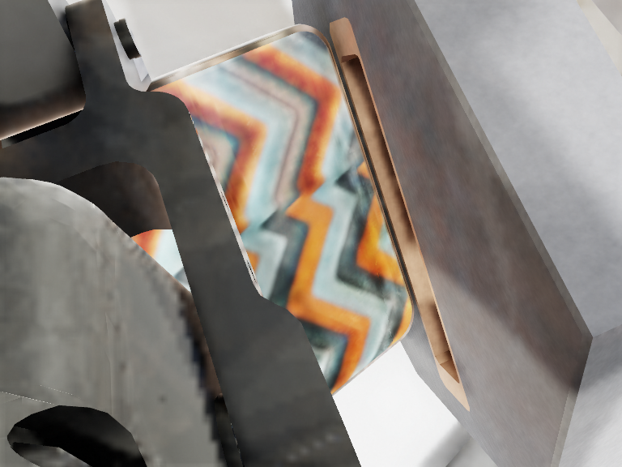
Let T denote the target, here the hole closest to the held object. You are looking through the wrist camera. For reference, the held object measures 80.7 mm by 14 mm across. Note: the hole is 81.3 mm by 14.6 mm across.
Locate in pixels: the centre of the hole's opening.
[402, 226]

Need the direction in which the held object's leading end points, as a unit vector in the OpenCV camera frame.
[0.73, -0.46, 0.51]

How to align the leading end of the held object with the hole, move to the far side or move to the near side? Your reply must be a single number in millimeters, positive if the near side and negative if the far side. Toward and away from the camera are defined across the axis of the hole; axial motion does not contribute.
9.6

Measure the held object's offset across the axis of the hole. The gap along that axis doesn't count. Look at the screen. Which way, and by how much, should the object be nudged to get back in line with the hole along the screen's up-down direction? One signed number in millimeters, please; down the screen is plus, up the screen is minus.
+13.7 mm

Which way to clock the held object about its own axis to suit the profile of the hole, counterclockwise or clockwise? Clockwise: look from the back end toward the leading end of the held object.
counterclockwise

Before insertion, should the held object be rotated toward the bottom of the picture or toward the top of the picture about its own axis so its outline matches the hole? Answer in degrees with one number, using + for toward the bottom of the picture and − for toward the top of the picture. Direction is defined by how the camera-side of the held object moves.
-2

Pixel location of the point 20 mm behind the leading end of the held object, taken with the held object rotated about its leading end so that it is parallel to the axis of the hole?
[283, 212]

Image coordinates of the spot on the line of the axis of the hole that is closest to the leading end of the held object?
[388, 232]

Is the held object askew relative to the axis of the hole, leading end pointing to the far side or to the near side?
far side

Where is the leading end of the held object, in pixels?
[358, 182]

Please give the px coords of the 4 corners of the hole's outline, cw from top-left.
[339, 56], [357, 53], [461, 386], [436, 361]

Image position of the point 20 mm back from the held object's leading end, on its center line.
[298, 218]

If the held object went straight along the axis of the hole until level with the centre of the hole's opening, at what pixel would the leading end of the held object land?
[371, 177]

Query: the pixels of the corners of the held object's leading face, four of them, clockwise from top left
[291, 38], [327, 27], [420, 315], [383, 306]

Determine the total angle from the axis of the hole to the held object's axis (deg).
25
